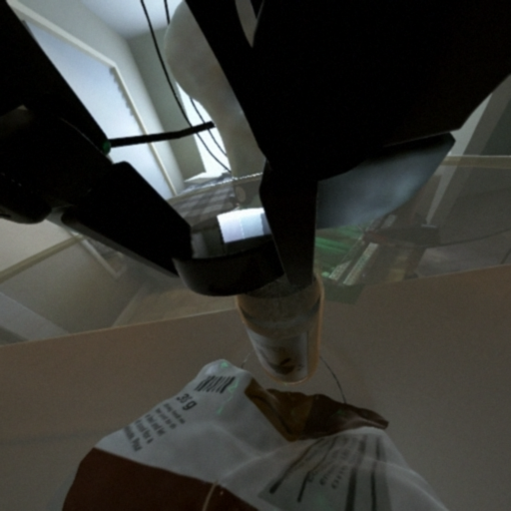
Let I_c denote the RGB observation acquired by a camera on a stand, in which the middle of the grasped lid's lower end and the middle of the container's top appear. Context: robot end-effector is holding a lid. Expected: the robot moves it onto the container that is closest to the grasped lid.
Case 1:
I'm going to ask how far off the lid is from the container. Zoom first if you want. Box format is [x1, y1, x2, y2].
[130, 170, 360, 400]
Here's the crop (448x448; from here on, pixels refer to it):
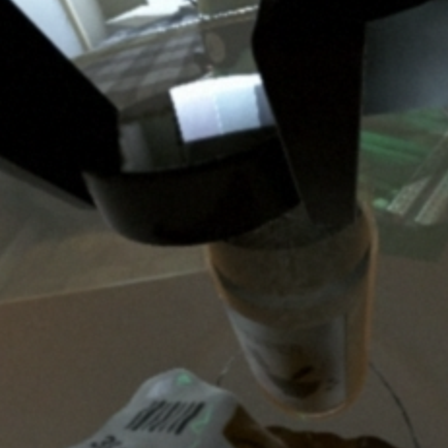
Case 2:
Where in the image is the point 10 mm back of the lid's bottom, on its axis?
(200, 122)
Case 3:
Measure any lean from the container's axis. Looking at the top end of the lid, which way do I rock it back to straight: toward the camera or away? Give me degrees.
Toward the camera, 5.0°
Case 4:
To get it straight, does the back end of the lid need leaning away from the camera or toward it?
Toward the camera
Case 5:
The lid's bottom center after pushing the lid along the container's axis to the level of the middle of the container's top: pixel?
(235, 237)
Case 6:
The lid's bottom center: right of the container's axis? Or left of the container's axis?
left
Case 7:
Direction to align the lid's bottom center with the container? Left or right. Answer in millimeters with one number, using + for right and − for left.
13
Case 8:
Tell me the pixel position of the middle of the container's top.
(284, 222)
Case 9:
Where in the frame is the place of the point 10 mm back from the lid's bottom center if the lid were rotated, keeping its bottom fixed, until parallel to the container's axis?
(199, 124)
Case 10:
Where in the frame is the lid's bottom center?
(213, 167)
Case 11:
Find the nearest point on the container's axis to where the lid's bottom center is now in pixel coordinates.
(272, 150)
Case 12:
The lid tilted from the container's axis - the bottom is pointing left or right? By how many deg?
1.5° left
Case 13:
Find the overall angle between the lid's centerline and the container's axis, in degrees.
5.2
